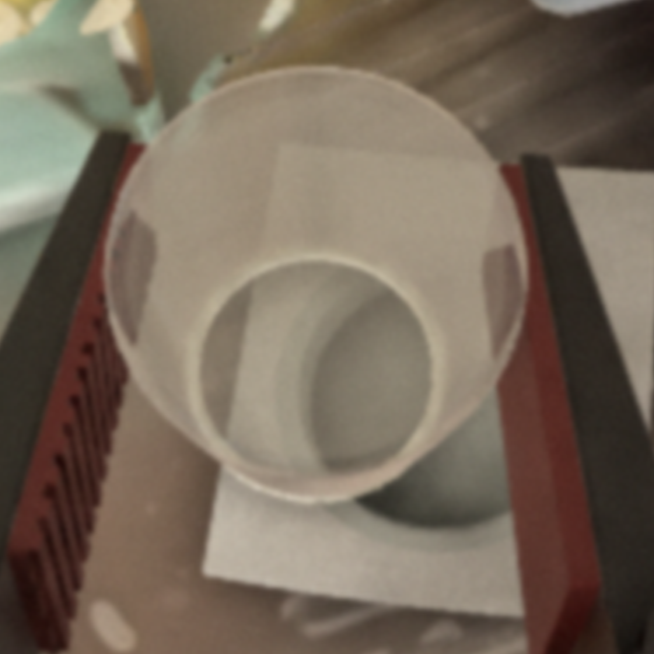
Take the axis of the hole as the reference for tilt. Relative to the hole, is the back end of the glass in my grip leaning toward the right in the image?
Yes
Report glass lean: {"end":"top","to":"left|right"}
{"end":"top","to":"right"}
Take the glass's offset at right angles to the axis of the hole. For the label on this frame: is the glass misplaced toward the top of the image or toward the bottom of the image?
Top
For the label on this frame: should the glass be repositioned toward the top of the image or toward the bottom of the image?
Bottom
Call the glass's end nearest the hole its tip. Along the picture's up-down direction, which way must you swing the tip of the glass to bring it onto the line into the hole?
Downward
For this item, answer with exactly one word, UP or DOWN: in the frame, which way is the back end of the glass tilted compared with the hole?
DOWN
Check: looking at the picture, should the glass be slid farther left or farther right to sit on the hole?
Farther right
